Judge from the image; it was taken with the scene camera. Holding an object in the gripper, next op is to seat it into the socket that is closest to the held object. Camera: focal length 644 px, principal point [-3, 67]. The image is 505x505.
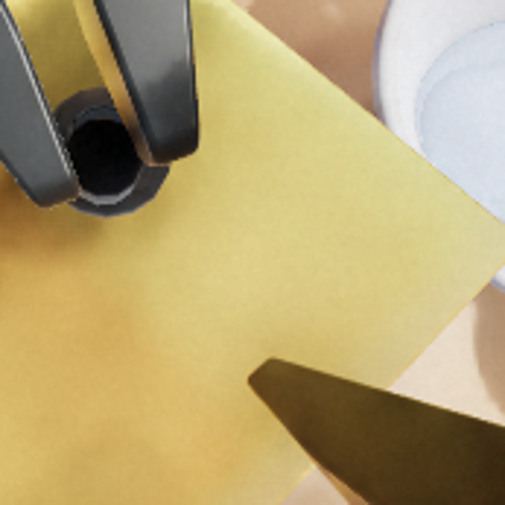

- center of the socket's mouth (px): [104, 143]
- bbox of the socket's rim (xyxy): [68, 108, 140, 179]
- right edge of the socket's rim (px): [141, 143]
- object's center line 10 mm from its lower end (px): [102, 159]
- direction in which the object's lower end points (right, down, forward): [0.15, 0.26, 0.95]
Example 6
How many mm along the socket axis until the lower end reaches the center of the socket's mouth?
Can't tell exactly from nearly end-on: about 1 to 12 mm. A side view would settle it.
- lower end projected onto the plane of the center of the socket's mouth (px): [102, 176]
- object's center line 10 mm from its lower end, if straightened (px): [102, 161]
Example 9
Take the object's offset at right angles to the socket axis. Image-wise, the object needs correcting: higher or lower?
Higher
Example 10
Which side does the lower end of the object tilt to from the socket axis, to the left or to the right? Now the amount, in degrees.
0°
